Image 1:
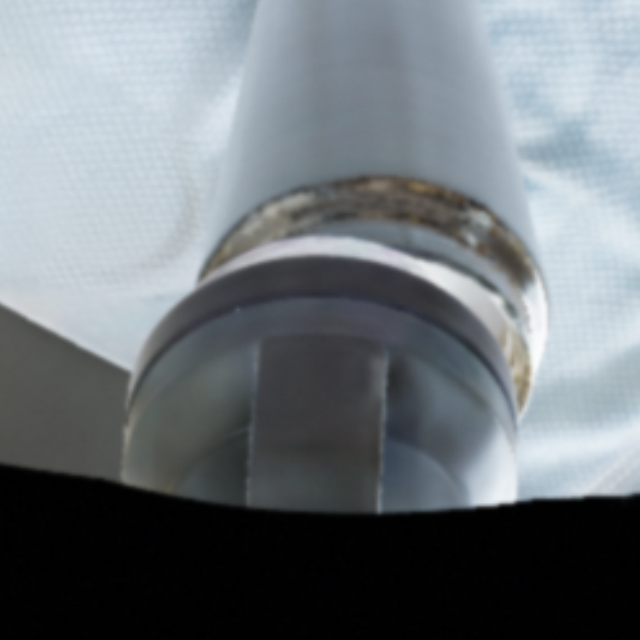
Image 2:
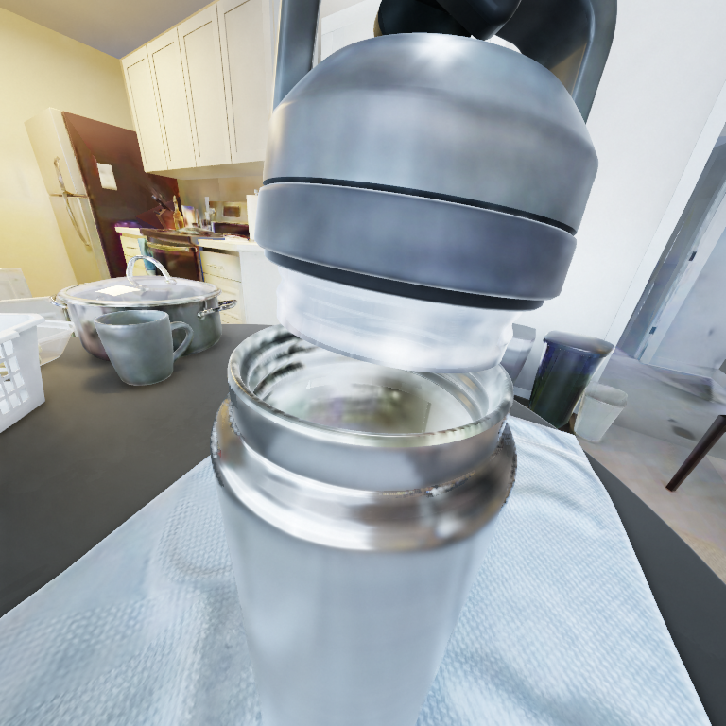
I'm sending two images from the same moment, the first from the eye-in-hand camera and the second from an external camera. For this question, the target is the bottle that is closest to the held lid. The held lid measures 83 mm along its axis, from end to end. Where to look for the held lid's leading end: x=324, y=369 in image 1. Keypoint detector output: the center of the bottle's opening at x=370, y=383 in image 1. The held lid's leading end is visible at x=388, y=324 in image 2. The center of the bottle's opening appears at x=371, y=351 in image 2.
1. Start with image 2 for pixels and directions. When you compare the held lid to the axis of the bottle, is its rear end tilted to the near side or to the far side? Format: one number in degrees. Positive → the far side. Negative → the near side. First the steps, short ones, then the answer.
Leading end at x=388, y=324
50 mm back along its center line: x=429, y=127
If it were straight, that would be at x=413, y=123
The difference has a component of 2.1 px to the far side
At about 1.58 px/mm, that's 2.1 / 1.58 = 1.3 mm
Its rear end leans asin(1.3 / 50) = 1° that way, so its leading end points to the near side
Answer: +1

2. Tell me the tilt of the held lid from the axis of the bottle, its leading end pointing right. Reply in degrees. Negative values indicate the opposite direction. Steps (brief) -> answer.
Leading end at x=388, y=324
50 mm back along its center line: x=429, y=127
If it were straight, that would be at x=413, y=123
The difference has a component of 16.3 px right
At about 4.16 px/mm, that's 16.3 / 4.16 = 3.9 mm
Its rear end leans asin(3.9 / 50) = 4° that way, so its leading end points left
Answer: -4

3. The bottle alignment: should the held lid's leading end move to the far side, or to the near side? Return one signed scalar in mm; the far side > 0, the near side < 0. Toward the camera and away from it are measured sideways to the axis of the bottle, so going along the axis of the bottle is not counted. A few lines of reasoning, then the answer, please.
Image 2: leading end at x=388, y=324, bottle at x=371, y=351
Image 1: leading end at x=324, y=369, bottle at x=370, y=383
Let g be the gap along the axis, d the offset away from image 2's camera, and s the offset to the right in image 2
s ≈ 4.2 mm
In image 2 it looks 9.0 mm out along the axis: 0.93 g + 0.38 d - 0.01 s = 9.0
In image 1 it looks -10.1 mm across the axis (right is positive): -0.94 d + 0.35 s = -10.1
Solving: g = 4.7 mm, d = 12.3 mm
Answer: -12.3
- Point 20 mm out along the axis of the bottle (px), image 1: x=371, y=445
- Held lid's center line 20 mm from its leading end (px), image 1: x=321, y=426
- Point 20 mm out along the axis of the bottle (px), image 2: x=378, y=278
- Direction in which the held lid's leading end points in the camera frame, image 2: [-0.16, 0.90, 0.39]
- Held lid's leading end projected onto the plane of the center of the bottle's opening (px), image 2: x=386, y=338
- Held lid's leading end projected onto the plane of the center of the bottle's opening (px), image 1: x=324, y=355
